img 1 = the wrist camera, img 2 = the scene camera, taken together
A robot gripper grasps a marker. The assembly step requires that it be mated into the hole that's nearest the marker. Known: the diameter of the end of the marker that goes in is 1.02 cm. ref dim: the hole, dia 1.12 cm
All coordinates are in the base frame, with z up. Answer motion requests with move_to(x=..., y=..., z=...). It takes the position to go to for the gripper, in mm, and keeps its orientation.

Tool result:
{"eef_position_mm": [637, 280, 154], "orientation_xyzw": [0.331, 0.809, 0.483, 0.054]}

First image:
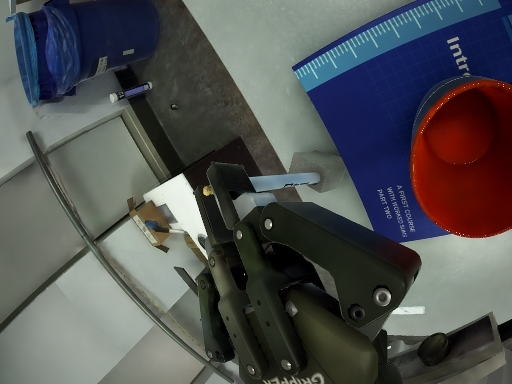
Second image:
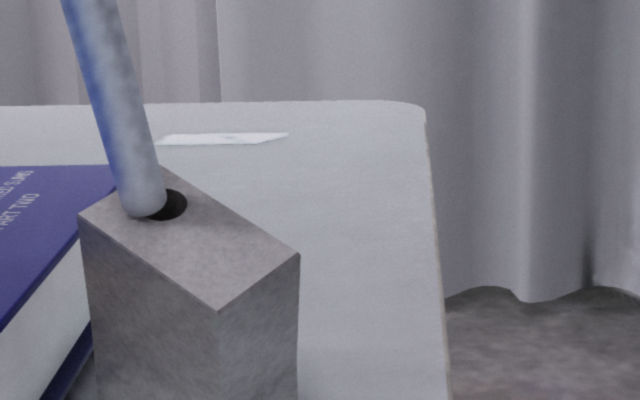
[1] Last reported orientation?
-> [0.331, 0.809, 0.483, 0.054]

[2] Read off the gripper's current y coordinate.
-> 280 mm
